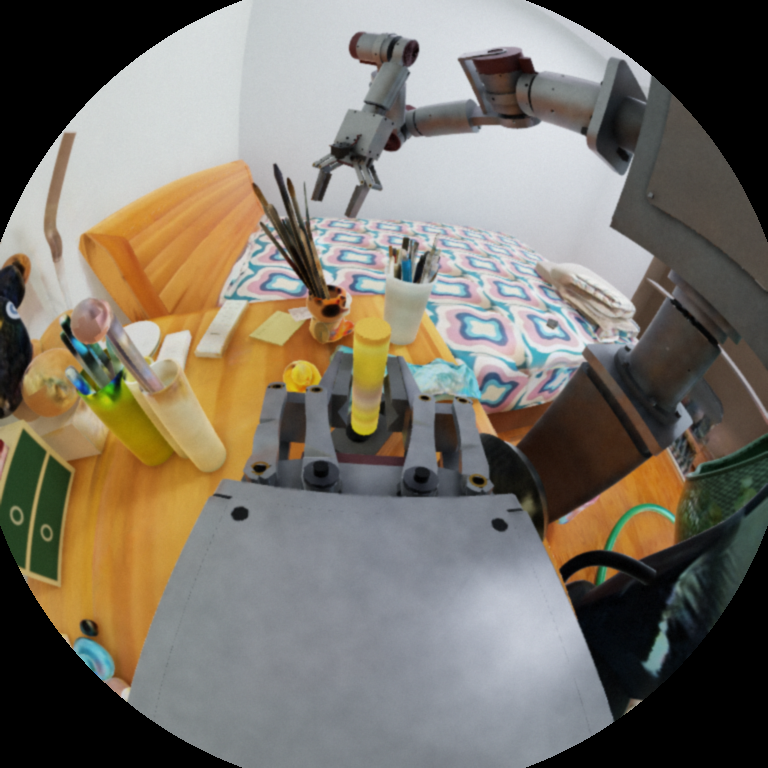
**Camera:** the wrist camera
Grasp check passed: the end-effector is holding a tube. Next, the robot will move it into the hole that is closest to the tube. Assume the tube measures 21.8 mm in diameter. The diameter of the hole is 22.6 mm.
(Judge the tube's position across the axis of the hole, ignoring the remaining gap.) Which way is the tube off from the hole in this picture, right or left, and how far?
Right, 4 mm
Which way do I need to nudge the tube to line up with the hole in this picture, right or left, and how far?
Left, 4 mm
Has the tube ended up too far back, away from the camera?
Yes
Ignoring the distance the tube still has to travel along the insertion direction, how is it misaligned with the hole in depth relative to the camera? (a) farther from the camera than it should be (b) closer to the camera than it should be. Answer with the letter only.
a
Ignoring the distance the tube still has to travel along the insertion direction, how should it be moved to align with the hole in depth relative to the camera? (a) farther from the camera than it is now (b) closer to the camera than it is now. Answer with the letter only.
b
